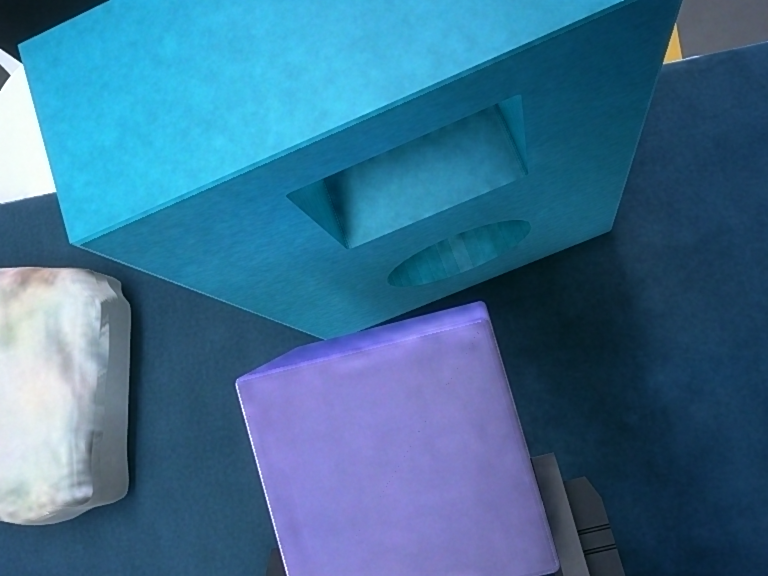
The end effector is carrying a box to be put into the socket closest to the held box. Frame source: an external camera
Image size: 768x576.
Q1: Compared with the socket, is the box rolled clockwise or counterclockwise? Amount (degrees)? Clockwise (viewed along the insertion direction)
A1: clockwise, 1.2°
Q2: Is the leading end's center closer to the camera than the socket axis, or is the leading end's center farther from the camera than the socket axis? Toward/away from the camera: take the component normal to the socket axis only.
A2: closer
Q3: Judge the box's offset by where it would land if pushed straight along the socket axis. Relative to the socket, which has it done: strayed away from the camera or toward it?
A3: toward
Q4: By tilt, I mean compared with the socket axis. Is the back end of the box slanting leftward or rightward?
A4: It slants leftward.
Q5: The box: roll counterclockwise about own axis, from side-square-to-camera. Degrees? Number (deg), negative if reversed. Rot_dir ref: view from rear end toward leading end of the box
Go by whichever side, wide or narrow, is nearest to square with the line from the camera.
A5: 9.0
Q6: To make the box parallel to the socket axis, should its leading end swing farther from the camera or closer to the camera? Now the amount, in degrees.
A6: farther, 14.3°
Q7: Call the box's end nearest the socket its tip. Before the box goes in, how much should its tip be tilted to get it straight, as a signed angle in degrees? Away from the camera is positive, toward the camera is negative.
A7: +14.3°
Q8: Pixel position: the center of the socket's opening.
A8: (420, 183)
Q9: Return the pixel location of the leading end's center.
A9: (373, 333)
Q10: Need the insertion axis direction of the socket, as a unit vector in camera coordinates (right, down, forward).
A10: [-0.33, -0.91, 0.24]
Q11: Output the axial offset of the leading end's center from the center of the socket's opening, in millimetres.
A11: 29.9 mm
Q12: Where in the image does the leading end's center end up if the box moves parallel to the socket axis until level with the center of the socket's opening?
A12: (330, 213)
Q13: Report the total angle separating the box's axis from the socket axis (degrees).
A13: 15.2°
